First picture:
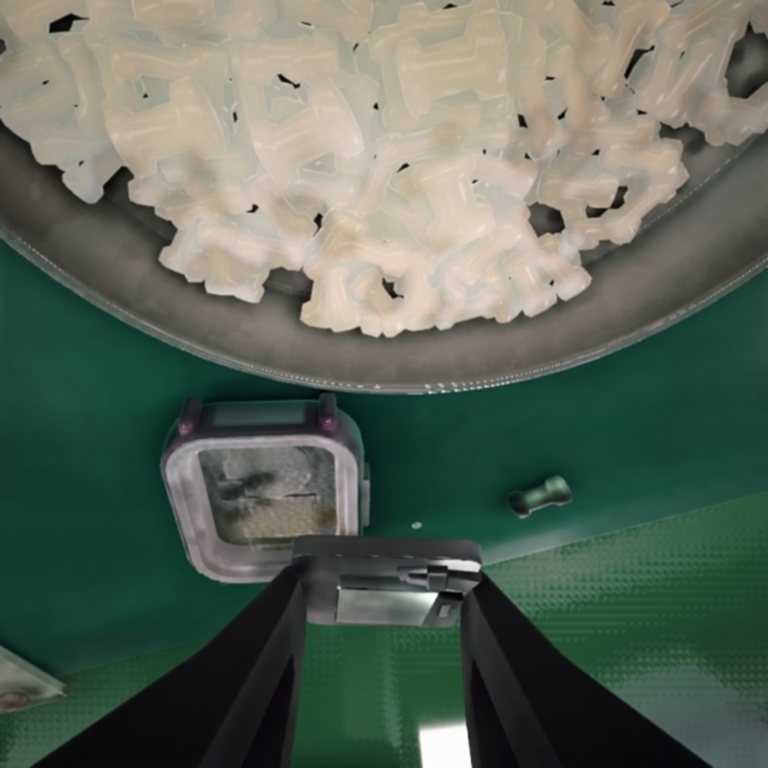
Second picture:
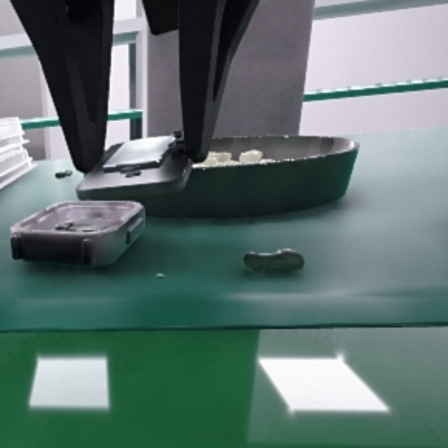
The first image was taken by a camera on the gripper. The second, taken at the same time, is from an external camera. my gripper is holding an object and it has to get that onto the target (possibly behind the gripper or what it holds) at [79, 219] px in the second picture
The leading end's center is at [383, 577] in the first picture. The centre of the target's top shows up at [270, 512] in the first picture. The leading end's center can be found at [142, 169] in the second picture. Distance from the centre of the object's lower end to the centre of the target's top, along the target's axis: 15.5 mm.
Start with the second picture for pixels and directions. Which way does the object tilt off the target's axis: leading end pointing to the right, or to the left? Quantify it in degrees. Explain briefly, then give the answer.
Leading end at [142, 169]
10 mm back along its center line: [136, 136]
If it were straight, that would be at [142, 134]
The difference has a component of 5.9 px to the left
At about 3.64 px/mm, that's 5.9 / 3.64 = 1.6 mm
Its back end leans asin(1.6 / 10) = 9° that way, so its leading end points to the right
Answer: 9° right
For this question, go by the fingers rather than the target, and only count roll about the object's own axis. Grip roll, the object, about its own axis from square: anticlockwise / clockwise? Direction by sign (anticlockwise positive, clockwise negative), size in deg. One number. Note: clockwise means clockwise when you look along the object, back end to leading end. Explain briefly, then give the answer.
Across its leading end, its midline runs from [96, 175] to [194, 163]
Square in the fingers, that would run from [95, 175] to [194, 163]
So it's rolled about 1° clockwise
Answer: -1
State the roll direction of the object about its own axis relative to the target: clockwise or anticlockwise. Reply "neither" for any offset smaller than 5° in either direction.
neither
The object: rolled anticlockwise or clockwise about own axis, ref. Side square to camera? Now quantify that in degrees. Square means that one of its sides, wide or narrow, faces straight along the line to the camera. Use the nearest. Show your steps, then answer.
Across its leading end, its midline runs from [96, 175] to [194, 163]
Square to the camera, that would run from [93, 180] to [194, 158]
So it's rolled about 17° clockwise
Answer: 17° clockwise
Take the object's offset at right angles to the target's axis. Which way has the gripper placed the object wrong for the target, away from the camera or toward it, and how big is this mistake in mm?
Toward the camera, 6.5 mm.
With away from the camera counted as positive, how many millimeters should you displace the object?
6.5 mm
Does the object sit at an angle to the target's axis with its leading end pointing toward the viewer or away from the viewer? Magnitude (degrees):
11° away
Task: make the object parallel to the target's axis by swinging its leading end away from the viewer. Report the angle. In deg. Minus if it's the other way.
-11
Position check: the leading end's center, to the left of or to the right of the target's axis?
Right
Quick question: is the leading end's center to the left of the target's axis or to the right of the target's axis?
Right
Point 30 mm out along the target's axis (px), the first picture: [259, 668]
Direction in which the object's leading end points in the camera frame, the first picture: [0.02, -0.81, 0.58]
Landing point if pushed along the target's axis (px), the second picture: [142, 220]
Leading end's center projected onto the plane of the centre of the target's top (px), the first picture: [377, 506]
